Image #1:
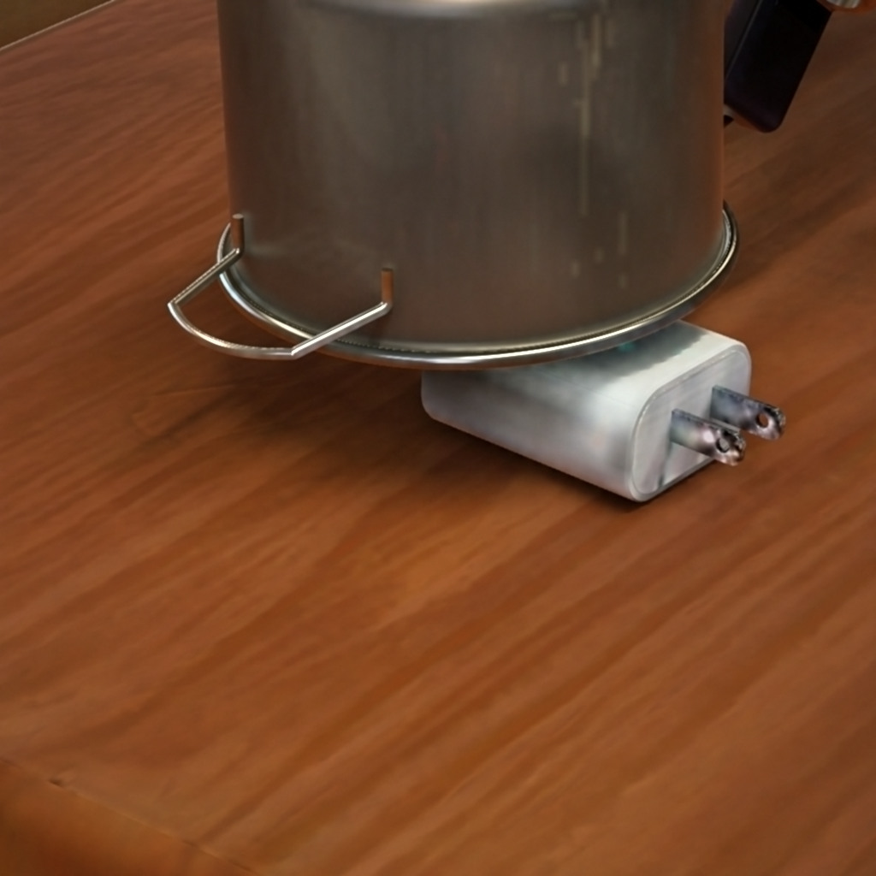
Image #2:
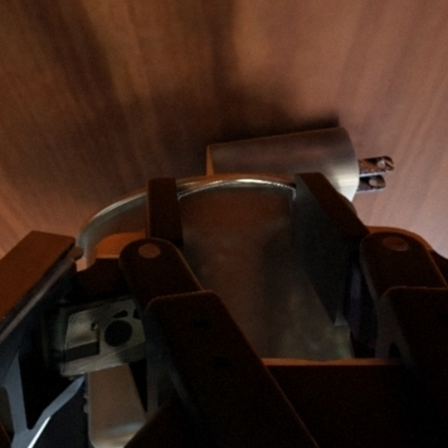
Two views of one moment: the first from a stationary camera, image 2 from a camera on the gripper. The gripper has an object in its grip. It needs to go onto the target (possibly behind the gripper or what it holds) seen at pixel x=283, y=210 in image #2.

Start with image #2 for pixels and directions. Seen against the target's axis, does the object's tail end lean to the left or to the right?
left
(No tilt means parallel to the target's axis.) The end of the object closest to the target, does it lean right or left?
It leans right.
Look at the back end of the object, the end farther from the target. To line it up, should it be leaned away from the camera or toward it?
Toward it
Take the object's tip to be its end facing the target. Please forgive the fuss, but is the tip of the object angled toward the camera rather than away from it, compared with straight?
Yes
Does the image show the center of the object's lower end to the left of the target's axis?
yes
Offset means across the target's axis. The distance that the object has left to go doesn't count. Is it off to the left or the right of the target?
left
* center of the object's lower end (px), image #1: (477, 251)
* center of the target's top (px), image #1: (589, 323)
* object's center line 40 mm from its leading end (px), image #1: (471, 50)
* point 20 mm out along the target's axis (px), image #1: (596, 223)
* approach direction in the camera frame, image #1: [-0.05, 0.88, 0.47]
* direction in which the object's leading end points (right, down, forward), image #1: [0.04, 0.88, 0.48]
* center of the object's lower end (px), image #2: (212, 235)
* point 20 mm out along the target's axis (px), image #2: (297, 263)
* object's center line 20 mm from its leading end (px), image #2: (218, 290)
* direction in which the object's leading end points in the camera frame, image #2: [-0.02, -0.88, 0.48]
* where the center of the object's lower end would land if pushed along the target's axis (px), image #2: (209, 220)
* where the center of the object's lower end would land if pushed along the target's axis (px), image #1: (476, 280)
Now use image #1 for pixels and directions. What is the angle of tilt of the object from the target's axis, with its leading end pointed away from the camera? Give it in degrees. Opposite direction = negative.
1
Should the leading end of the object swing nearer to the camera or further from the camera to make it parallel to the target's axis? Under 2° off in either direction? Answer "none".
none
